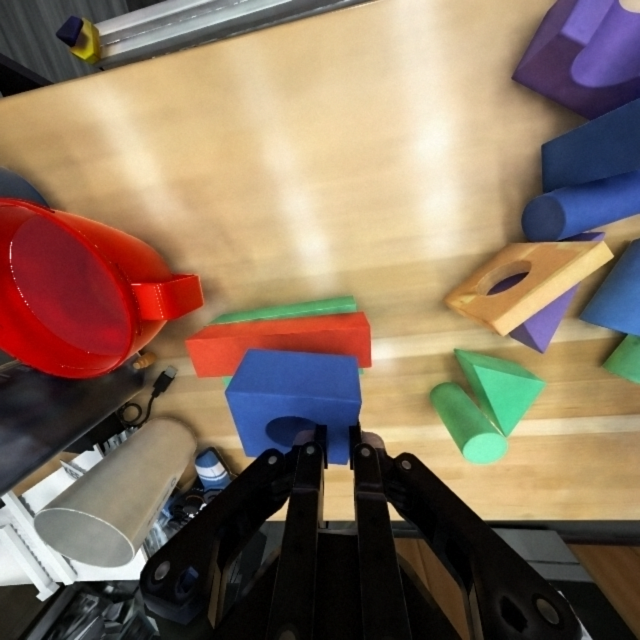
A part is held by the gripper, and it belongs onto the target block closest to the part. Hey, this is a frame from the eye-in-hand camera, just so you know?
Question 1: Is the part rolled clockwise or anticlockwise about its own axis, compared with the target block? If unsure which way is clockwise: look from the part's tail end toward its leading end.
clockwise
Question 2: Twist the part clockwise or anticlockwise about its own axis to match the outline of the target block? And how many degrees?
10° anticlockwise
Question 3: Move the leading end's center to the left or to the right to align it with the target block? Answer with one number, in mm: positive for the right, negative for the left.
-27.6
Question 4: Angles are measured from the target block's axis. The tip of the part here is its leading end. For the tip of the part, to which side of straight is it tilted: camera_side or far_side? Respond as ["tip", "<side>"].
["tip", "camera_side"]
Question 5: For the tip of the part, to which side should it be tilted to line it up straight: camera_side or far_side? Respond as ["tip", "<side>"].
["tip", "far_side"]
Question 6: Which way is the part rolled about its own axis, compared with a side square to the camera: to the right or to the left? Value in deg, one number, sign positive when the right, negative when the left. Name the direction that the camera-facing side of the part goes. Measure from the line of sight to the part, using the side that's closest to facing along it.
-6
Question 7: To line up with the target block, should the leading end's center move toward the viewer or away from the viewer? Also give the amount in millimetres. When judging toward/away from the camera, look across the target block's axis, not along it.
12.9 mm toward
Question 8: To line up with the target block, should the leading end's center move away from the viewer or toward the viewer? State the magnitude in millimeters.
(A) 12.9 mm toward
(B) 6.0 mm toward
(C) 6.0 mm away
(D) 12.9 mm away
A
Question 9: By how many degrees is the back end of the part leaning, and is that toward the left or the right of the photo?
4°, toward the right.
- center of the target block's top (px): (277, 355)
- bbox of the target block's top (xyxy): [183, 325, 372, 379]
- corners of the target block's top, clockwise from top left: (183, 341), (370, 325), (372, 368), (197, 379)
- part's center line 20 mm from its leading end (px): (298, 410)
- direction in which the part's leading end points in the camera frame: [0.06, -0.55, 0.83]
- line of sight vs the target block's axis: 33°
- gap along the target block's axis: 11.3 mm
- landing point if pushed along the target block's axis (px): (304, 378)
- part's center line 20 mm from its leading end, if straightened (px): (298, 405)
